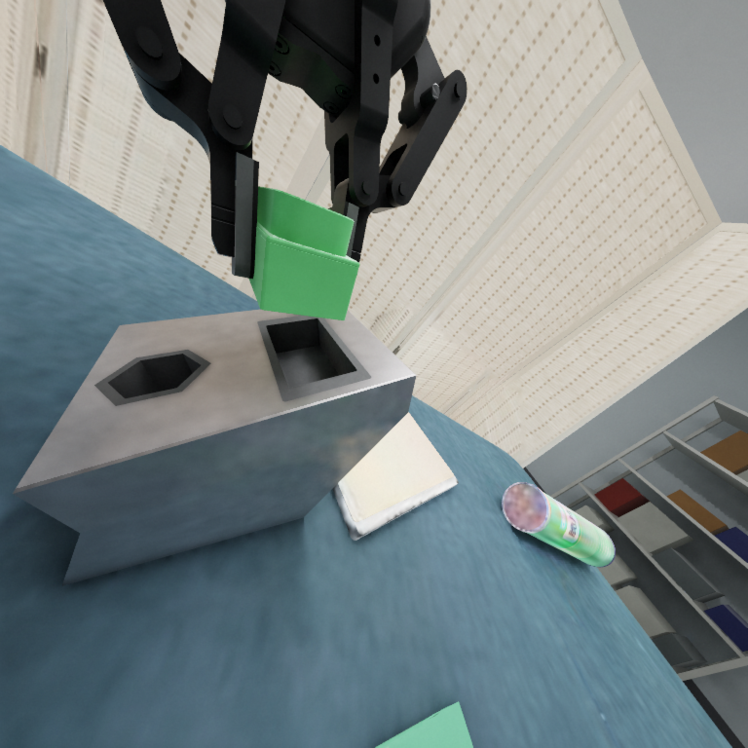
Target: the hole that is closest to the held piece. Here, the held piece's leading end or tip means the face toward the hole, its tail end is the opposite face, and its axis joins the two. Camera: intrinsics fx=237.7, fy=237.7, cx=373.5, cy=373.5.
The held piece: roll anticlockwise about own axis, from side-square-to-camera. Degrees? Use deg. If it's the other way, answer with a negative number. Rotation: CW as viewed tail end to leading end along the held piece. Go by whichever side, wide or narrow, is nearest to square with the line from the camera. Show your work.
Across its leading end, its midline runs from (249, 281) to (320, 295)
Square to the camera, that would run from (250, 279) to (322, 297)
So it's rolled about 14° anticlockwise
So: 14
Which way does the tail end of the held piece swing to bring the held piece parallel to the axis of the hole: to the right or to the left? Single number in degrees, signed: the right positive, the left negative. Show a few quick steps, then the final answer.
Leading end at (288, 289)
30 mm back along its center line: (298, 215)
If it were straight, that would be at (276, 211)
The difference has a component of 21.5 px to the right
At about 2.65 px/mm, that's 21.5 / 2.65 = 8.1 mm
Its tail end leans asin(8.1 / 30) = 16° that way, so its leading end points to the left
So: -16
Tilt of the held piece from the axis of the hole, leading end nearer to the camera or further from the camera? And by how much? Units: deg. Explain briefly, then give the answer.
If it were straight, the held piece would be seen about 72° from end-on
It's seen about 75° from end-on
Its tail end leans 75 - 72 = 3° further from the camera, so its leading end points nearer to the camera
So: 3° nearer
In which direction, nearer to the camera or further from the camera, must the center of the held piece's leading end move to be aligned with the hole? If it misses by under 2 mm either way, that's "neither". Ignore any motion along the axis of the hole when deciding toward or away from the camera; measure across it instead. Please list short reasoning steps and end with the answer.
Leading end at (288, 289), hole at (306, 345)
Gap along the axis ≈ 31.5 mm
Pushed straight in, it lands at (296, 347)
Its miss has a component of 0.9 px nearer to the camera
Scale that way ≈ 0.93 px/mm
Offset = 0.9 / 0.93 = 1.0 mm
So: neither
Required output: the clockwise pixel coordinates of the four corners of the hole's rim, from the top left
(265, 325), (317, 318), (357, 370), (288, 388)
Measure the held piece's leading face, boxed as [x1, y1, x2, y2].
[242, 263, 345, 321]
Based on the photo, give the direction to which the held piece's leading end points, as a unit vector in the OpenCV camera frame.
[-0.31, 0.83, 0.47]
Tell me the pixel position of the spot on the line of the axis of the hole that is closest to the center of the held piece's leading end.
(299, 288)
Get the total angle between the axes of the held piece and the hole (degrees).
16
